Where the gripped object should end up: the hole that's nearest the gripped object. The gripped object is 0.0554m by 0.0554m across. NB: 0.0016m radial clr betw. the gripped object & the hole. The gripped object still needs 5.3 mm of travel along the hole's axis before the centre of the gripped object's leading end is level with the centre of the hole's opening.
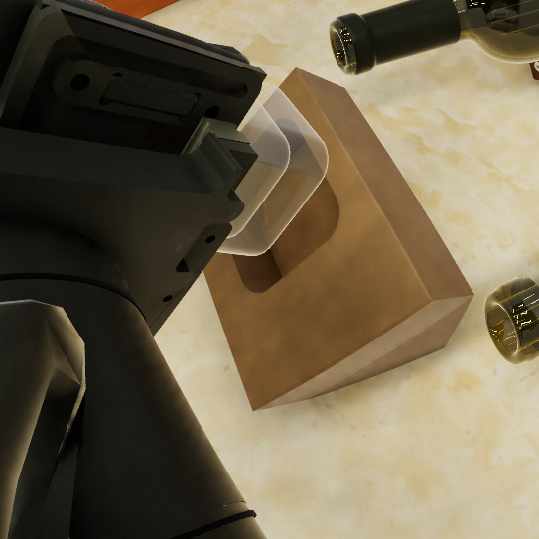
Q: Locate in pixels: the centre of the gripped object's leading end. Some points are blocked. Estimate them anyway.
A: [269, 170]
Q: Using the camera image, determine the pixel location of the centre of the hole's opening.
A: [269, 205]
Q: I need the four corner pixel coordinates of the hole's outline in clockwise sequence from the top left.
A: [286, 106], [349, 221], [250, 303], [208, 192]
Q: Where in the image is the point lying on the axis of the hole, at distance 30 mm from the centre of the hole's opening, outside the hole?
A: [211, 196]
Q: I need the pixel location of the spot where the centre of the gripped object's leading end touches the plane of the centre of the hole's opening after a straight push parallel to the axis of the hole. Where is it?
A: [278, 172]
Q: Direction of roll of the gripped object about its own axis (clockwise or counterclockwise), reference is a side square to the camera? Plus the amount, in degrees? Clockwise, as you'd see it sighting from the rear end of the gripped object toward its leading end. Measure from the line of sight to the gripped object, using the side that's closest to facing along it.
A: Clockwise, 31°
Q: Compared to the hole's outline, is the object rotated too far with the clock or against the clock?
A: against
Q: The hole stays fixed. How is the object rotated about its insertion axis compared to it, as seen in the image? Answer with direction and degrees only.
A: counterclockwise 10 degrees
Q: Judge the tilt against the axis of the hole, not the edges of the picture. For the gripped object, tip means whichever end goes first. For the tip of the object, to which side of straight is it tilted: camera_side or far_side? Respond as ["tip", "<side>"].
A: ["tip", "camera_side"]
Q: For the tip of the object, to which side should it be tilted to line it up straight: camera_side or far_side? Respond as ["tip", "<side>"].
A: ["tip", "far_side"]
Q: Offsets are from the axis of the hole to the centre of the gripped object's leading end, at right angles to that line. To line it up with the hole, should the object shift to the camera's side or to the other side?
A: the other side
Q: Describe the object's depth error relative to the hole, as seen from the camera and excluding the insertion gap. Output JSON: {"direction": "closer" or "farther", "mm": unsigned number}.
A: {"direction": "closer", "mm": 1.7}
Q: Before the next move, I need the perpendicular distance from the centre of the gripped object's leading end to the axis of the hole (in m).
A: 0.0140 m
